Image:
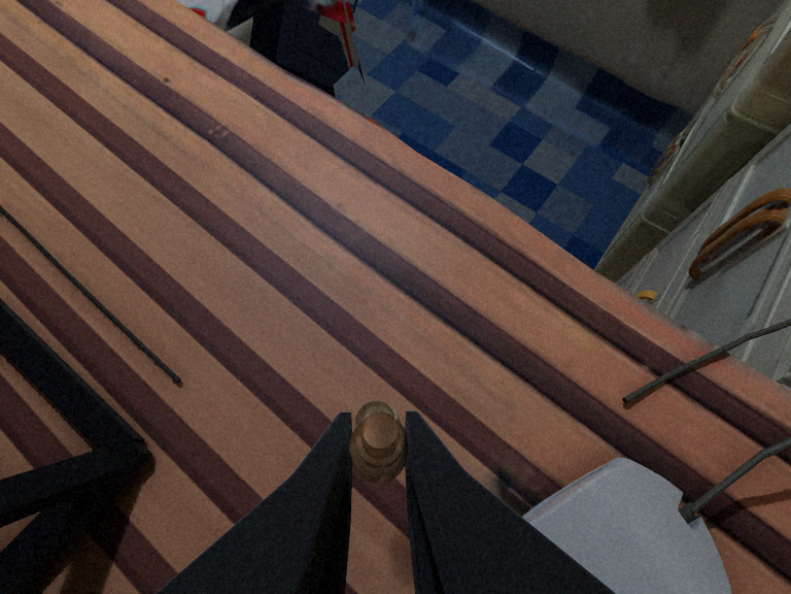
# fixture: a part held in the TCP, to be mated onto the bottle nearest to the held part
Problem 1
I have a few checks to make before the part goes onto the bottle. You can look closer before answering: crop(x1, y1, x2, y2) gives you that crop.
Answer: crop(300, 360, 500, 560)
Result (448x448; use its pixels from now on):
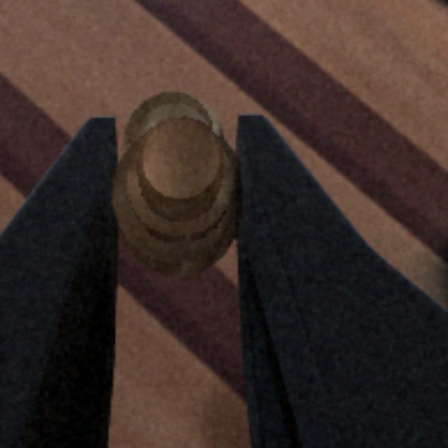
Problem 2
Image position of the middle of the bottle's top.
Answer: [171, 133]
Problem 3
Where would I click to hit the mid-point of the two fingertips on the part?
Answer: [176, 158]
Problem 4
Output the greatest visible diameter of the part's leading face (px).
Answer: 127 px
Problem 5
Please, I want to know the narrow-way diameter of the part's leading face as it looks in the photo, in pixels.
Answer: 121 px
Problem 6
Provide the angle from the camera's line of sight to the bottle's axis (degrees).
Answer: 6.9°
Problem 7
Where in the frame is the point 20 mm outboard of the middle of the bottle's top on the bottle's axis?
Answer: [166, 110]
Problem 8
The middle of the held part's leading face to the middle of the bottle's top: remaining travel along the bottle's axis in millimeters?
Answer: Unclear from nearly end-on: probably 2 to 16 mm. A look from the side would help.
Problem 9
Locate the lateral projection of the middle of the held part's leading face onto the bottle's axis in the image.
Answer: [169, 123]
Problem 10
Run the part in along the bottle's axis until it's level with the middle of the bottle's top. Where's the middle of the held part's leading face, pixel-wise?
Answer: [180, 215]
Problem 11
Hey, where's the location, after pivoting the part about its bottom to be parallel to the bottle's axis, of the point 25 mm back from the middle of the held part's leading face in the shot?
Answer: [172, 197]
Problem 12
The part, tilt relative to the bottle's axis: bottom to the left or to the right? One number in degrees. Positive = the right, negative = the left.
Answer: -1.4
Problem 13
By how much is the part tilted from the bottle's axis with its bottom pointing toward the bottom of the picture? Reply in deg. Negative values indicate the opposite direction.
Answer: 6.1
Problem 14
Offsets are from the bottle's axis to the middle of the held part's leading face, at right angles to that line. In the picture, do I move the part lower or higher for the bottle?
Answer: Move it higher in the picture.
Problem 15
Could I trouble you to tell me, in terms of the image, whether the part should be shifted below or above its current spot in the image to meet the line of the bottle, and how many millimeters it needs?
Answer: Above, 9.8 mm
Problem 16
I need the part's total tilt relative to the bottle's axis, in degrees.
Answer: 6.2°
